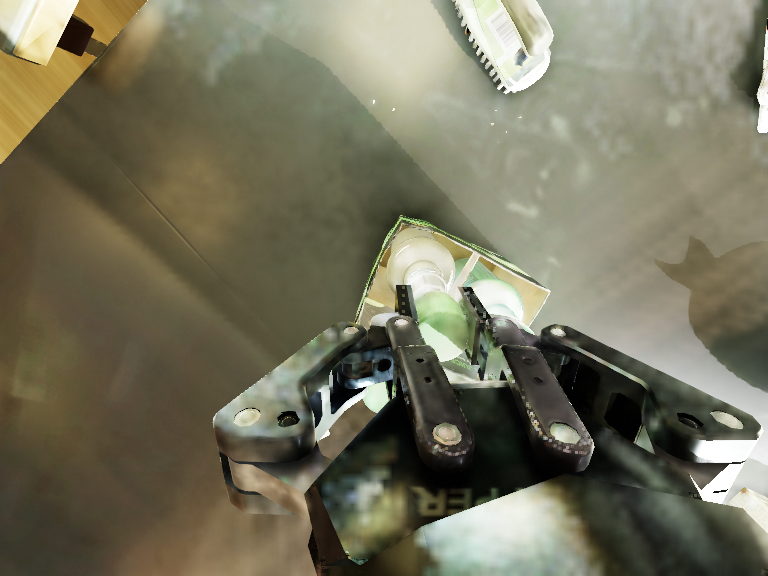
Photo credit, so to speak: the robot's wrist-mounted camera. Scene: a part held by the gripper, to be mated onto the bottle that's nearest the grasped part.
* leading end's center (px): [433, 313]
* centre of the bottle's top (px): [429, 302]
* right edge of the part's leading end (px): [458, 306]
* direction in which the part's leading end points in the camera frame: [-0.02, -0.39, 0.92]
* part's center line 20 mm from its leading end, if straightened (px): [438, 330]
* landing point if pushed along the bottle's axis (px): [431, 305]
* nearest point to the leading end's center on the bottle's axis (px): [432, 311]

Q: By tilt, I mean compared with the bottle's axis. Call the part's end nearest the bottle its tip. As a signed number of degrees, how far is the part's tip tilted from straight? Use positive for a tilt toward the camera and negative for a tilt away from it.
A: +7.3°

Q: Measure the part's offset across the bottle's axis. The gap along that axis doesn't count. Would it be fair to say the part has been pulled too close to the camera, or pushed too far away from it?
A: pushed
